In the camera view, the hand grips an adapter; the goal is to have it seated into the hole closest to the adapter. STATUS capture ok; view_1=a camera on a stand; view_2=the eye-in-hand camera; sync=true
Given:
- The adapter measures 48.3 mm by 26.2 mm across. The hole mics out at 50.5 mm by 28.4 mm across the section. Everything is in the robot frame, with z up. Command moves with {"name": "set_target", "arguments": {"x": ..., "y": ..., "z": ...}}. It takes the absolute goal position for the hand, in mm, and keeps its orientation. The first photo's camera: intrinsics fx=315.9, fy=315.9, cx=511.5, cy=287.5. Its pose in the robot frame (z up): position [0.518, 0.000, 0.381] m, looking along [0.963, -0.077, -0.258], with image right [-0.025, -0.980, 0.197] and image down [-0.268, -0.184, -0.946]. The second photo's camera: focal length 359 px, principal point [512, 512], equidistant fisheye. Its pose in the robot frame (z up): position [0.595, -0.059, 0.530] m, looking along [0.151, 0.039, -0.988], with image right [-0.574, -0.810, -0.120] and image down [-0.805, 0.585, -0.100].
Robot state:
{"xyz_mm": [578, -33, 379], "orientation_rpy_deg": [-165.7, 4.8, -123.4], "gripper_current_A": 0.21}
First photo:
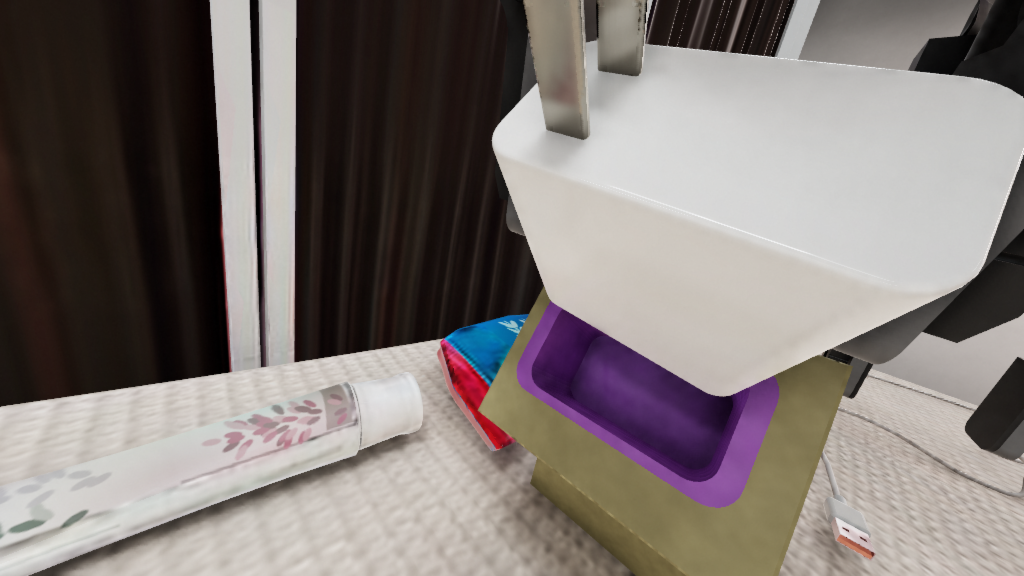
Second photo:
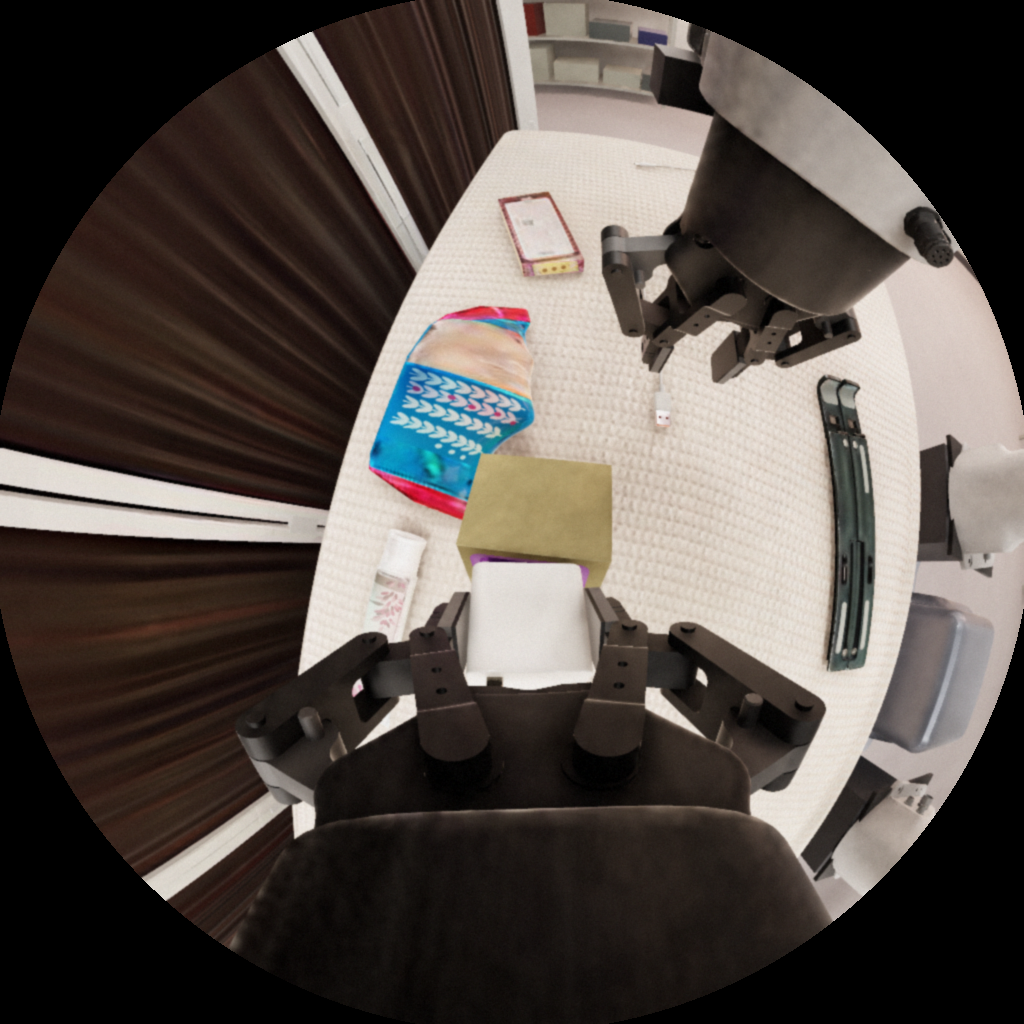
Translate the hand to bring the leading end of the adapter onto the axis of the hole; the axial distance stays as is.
{"name": "set_target", "arguments": {"x": 571, "y": -27, "z": 363}}

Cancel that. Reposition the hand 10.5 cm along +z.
{"name": "set_target", "arguments": {"x": 578, "y": -33, "z": 484}}
